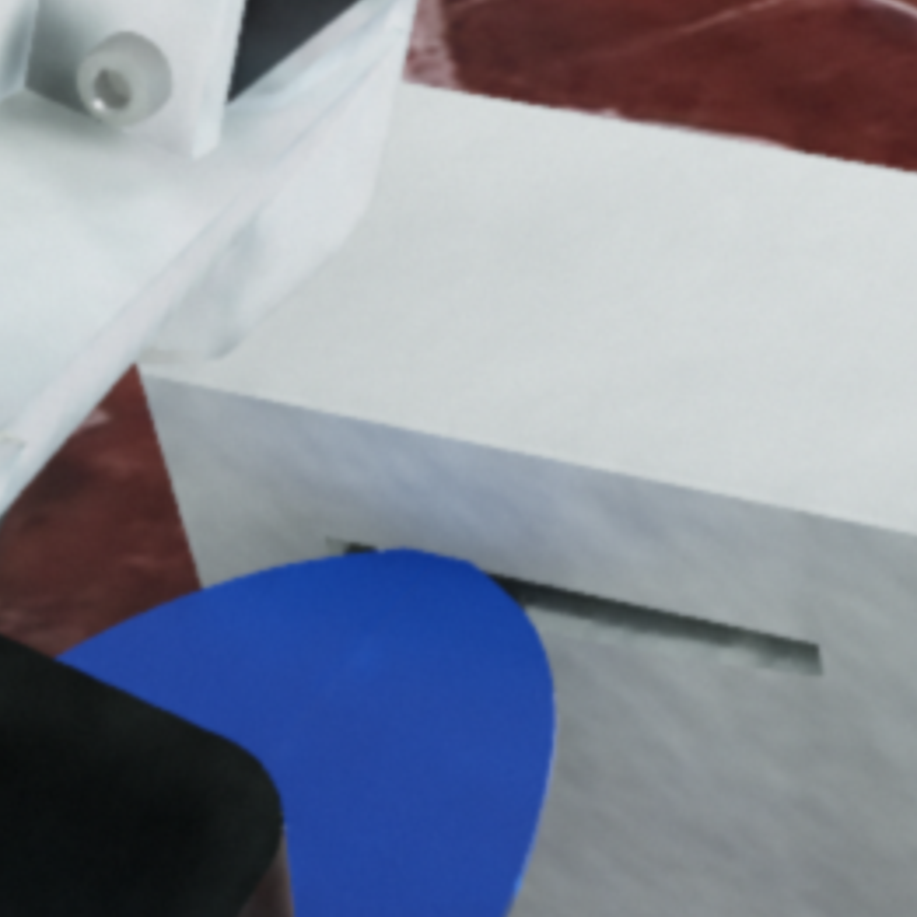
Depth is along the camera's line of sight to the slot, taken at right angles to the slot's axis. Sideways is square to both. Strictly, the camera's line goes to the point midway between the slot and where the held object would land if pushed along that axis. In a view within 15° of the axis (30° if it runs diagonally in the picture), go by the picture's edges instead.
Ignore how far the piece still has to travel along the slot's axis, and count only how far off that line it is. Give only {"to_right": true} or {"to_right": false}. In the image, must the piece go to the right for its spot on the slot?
{"to_right": true}
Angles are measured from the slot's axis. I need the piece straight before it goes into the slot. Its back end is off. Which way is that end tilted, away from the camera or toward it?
Toward the camera.
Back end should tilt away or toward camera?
away
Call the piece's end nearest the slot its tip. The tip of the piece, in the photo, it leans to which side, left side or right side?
right
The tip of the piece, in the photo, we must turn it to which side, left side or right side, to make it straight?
left
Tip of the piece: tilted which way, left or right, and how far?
3° to the right
